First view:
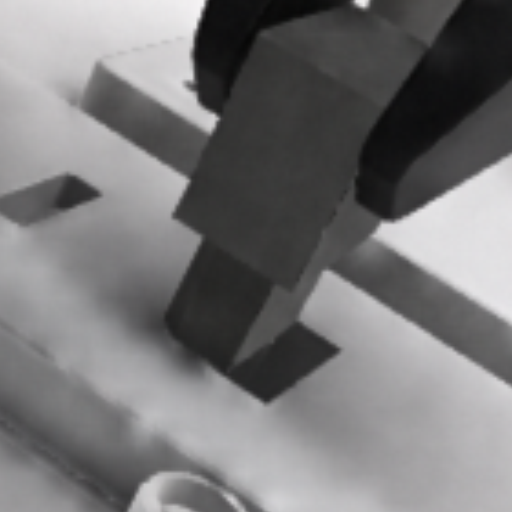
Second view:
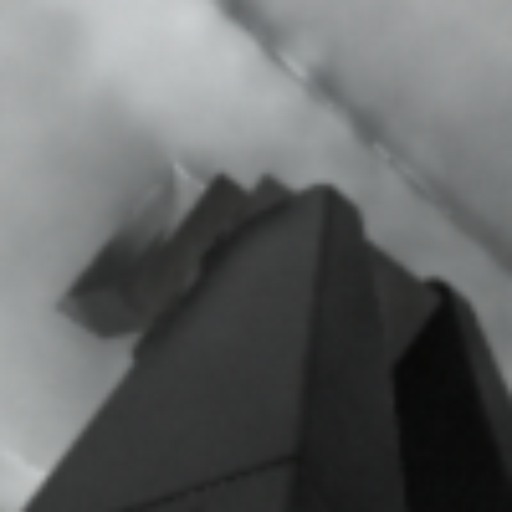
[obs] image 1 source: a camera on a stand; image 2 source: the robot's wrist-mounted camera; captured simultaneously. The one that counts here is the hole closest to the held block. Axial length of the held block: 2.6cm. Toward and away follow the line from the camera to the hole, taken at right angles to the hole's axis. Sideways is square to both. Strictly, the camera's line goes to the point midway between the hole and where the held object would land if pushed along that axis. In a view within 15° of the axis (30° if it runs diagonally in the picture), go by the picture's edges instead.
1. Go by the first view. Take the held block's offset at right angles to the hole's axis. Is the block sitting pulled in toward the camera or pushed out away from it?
Pulled in toward the camera, 3 mm.

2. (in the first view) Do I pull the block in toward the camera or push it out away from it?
Push it out away from the camera, 3 mm.

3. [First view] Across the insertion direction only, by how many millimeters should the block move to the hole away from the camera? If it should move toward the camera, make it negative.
+3 mm

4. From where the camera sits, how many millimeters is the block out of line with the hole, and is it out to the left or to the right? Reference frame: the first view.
4 mm, to the left
